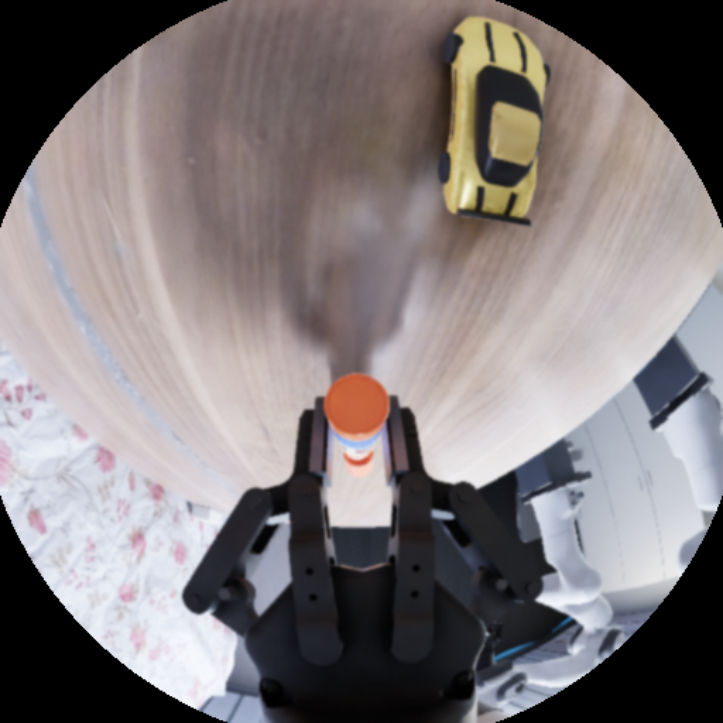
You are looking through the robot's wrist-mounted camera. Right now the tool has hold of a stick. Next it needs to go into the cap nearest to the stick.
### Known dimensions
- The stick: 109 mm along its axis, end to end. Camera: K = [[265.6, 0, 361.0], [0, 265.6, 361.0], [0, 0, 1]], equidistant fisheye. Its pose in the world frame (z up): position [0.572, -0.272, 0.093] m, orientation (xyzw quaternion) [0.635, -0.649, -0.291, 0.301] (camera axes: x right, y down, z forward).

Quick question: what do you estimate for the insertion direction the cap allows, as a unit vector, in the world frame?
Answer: [-1.00, 0.00, 0.00]
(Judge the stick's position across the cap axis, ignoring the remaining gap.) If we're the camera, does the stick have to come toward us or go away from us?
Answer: away from us
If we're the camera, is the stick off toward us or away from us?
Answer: toward us
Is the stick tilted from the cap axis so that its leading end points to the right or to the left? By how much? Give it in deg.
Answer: 0°
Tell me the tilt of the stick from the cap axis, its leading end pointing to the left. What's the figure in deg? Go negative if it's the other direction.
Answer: 0
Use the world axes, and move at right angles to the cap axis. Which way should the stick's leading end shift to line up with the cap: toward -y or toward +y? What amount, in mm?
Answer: -y, 0.4 mm
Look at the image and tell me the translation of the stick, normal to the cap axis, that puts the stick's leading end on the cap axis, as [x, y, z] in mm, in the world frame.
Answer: [0.0, -0.4, -3.9]
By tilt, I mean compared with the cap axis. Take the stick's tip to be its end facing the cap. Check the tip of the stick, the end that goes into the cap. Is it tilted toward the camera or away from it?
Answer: Away from it
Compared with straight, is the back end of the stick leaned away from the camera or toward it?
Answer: Toward the camera
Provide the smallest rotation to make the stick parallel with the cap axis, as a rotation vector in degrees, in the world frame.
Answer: [0, 14, 1]
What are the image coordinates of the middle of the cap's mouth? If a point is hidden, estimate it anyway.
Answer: (358, 452)
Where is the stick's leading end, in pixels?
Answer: (357, 446)
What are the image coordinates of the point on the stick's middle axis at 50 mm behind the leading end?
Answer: (357, 433)
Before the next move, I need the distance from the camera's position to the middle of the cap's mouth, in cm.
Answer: 22.6 cm
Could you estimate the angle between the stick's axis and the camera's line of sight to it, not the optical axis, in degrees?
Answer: 8°
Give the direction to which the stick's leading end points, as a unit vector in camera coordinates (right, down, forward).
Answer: [-0.01, 0.45, 0.90]
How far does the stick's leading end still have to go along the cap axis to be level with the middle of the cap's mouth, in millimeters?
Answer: Can't tell exactly at this size: about 4 to 28 mm. A closer look would settle it.
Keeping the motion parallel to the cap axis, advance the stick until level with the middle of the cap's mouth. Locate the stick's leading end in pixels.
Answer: (358, 456)
